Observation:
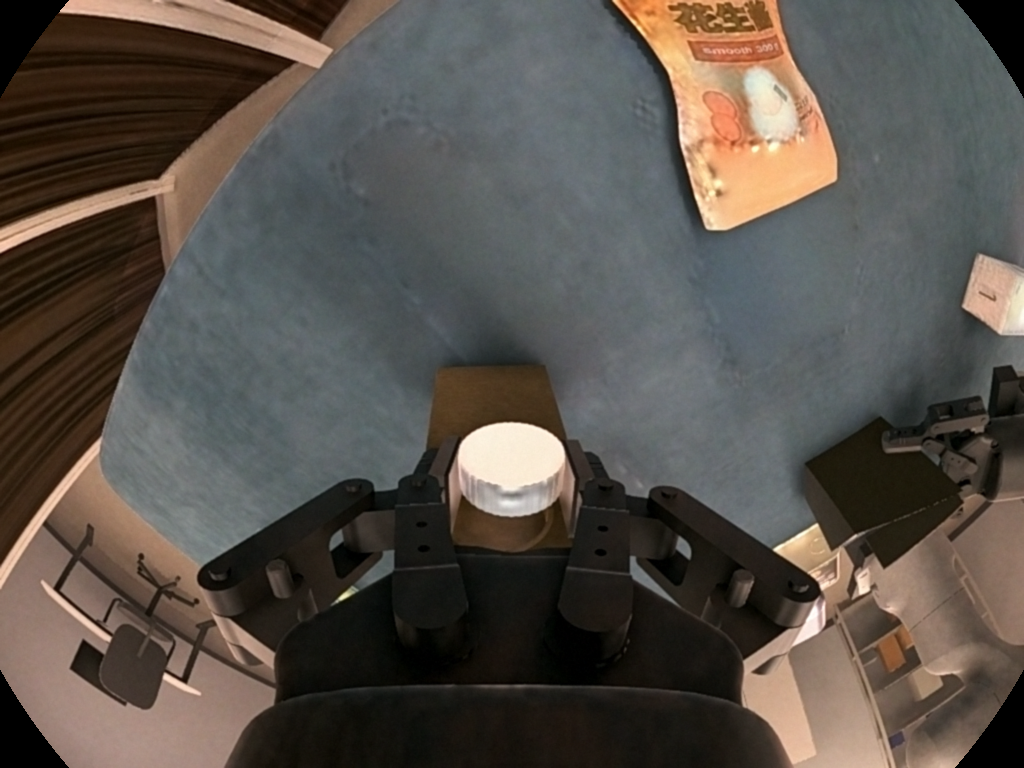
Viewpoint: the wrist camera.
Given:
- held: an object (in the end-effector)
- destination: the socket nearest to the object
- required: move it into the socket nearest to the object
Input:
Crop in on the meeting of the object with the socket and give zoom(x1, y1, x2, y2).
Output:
zoom(430, 400, 640, 610)
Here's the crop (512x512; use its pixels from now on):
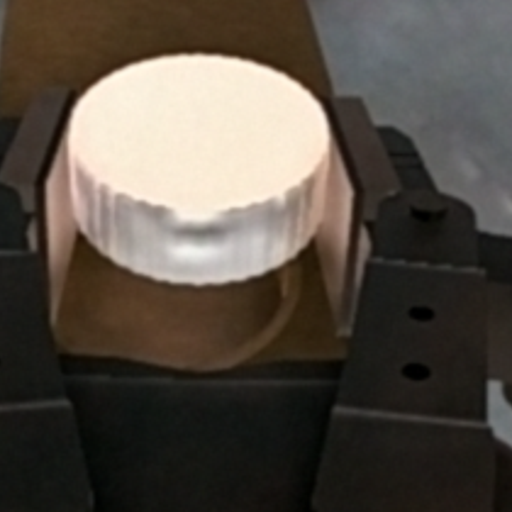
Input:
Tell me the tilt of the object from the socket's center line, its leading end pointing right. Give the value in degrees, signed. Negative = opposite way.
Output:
0
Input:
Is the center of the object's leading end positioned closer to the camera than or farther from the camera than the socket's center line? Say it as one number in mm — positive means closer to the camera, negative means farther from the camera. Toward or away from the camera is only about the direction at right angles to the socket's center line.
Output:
-5
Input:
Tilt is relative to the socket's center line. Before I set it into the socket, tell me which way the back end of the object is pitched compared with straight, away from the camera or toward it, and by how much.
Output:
Away from the camera by 5°
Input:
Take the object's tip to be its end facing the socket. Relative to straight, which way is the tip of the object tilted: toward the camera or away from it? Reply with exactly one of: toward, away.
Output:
toward
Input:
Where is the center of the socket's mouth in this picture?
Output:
[163, 266]
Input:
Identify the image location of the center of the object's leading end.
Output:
[197, 195]
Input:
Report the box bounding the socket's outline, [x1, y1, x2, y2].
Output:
[40, 179, 288, 368]
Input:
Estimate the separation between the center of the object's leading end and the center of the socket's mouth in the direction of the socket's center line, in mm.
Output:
12
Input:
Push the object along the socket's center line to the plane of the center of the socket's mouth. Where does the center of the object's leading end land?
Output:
[196, 245]
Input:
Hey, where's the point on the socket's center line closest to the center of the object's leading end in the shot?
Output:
[163, 216]
